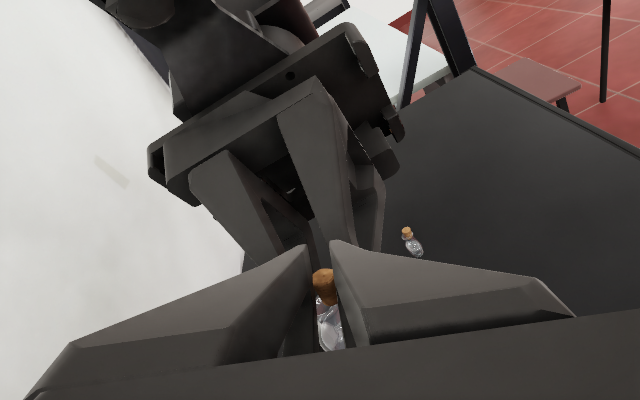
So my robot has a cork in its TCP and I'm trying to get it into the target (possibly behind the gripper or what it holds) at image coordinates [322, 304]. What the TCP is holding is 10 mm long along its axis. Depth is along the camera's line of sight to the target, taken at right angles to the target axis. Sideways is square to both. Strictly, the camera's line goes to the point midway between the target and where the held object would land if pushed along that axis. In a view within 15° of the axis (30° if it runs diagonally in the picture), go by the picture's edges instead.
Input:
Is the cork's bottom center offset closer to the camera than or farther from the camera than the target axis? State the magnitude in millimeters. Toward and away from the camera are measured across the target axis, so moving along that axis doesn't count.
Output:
3.3 mm closer
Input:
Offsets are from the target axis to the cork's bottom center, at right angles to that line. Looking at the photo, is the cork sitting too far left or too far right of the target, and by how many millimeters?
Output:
Too far right, 2.9 mm
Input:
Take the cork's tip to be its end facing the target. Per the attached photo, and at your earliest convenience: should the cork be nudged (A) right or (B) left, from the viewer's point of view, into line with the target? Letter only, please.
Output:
B
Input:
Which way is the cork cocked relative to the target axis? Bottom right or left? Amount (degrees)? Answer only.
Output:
13° left
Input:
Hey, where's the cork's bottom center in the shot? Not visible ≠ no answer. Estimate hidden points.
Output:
(332, 301)
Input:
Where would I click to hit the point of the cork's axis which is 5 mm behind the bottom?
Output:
(327, 288)
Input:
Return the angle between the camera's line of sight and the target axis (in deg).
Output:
51
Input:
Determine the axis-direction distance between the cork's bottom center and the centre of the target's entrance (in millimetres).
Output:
1.1
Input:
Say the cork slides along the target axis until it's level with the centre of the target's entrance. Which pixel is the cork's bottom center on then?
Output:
(334, 303)
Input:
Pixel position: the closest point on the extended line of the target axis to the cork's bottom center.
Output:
(320, 302)
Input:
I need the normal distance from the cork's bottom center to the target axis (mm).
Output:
4.4
